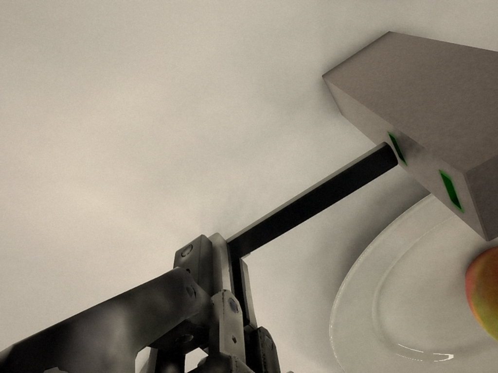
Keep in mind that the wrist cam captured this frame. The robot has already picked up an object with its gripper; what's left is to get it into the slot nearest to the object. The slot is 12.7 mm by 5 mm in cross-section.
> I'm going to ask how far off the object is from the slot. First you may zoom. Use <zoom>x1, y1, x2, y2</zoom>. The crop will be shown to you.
<zoom>290, 90, 440, 240</zoom>
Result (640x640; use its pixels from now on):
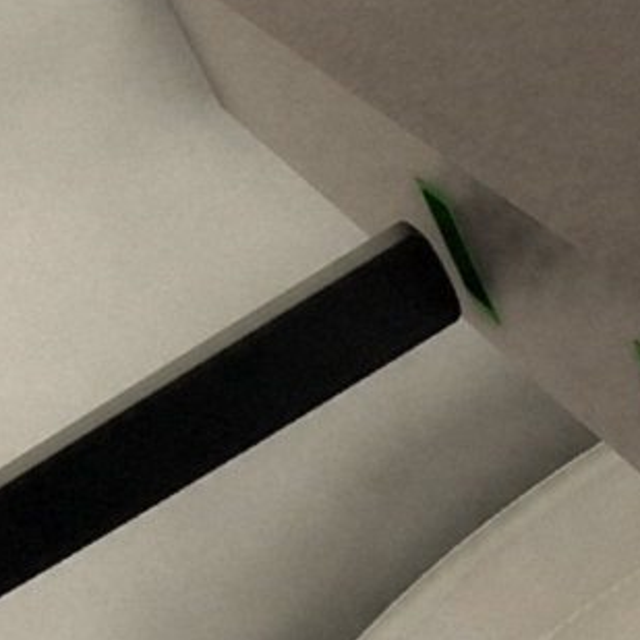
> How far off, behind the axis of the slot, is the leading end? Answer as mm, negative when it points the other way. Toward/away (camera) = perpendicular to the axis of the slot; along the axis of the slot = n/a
1.6
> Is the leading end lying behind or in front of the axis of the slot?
Behind
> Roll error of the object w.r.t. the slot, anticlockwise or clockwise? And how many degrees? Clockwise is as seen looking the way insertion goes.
Anticlockwise, 1 degree
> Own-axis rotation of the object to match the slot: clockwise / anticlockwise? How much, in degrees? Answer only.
Clockwise, 1 degree
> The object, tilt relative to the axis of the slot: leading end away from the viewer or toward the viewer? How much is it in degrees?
Toward, 2 degrees
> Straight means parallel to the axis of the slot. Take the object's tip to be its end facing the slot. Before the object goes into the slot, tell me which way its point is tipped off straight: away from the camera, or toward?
Toward
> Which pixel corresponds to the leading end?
[439, 265]
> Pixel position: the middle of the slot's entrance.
[457, 250]
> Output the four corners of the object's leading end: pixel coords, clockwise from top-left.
[408, 212], [424, 226], [469, 317], [453, 302]
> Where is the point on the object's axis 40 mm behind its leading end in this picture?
[62, 489]
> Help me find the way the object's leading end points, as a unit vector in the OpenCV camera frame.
[0.83, -0.52, -0.21]
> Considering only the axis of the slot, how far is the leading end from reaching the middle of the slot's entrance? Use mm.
1.7 mm
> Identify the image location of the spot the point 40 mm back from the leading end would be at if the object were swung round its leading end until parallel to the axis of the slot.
[60, 488]
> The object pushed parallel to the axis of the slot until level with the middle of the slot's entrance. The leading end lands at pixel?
[456, 255]
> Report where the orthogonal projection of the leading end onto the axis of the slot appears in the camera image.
[440, 260]
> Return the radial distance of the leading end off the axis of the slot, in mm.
1.6 mm
